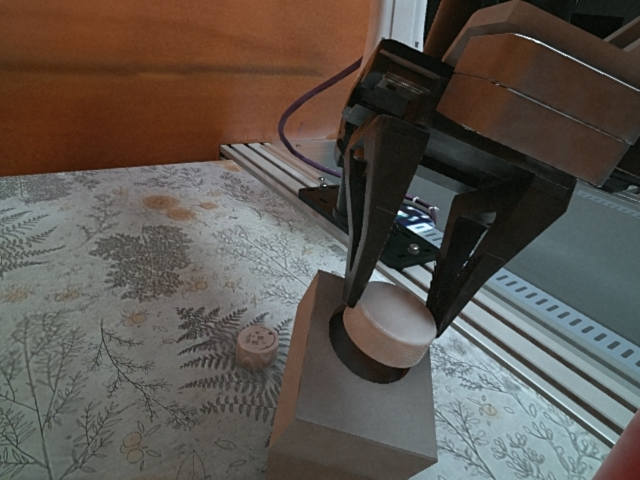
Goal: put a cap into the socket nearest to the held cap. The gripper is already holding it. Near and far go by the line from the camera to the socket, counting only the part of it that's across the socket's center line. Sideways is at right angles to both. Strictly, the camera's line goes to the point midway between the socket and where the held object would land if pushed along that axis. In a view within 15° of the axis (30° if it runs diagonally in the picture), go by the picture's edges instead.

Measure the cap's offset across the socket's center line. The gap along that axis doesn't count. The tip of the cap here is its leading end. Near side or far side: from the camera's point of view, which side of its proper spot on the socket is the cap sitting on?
Far side
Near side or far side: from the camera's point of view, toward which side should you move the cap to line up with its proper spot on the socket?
Near side
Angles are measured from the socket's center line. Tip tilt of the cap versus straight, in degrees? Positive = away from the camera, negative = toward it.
-11°
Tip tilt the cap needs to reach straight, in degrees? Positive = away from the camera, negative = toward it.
+11°
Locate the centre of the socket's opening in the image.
(371, 338)
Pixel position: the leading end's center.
(383, 331)
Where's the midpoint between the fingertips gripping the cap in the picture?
(388, 320)
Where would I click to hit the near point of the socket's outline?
(346, 367)
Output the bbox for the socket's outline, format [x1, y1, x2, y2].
[328, 299, 413, 383]
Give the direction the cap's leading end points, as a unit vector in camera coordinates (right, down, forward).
[-0.37, 0.79, 0.49]
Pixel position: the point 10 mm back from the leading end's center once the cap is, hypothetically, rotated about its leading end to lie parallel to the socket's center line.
(393, 320)
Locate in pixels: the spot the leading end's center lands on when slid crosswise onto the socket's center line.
(376, 333)
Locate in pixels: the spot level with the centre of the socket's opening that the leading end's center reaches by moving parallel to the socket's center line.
(378, 336)
